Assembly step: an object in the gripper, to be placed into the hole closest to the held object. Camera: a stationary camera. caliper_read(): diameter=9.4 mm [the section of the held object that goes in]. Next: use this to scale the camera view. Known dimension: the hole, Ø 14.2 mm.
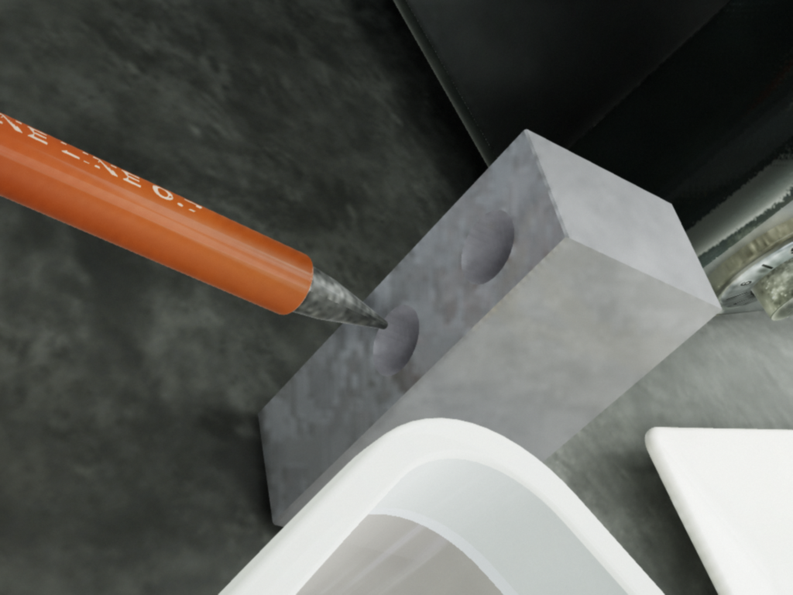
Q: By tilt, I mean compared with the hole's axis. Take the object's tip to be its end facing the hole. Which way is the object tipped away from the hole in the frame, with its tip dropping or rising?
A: dropping

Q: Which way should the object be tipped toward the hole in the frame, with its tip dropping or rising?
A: rising

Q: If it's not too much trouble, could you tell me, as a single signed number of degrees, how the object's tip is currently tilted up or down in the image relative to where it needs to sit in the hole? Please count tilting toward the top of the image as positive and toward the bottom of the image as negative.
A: -3°

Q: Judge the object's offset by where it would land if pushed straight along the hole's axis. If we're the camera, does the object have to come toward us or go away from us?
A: toward us

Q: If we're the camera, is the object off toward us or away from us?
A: away from us

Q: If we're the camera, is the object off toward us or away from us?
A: away from us

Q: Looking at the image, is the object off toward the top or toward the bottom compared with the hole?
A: It's off toward the top of the image.

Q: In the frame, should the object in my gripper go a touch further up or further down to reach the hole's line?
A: down

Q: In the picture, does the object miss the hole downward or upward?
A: It misses upward in the picture.
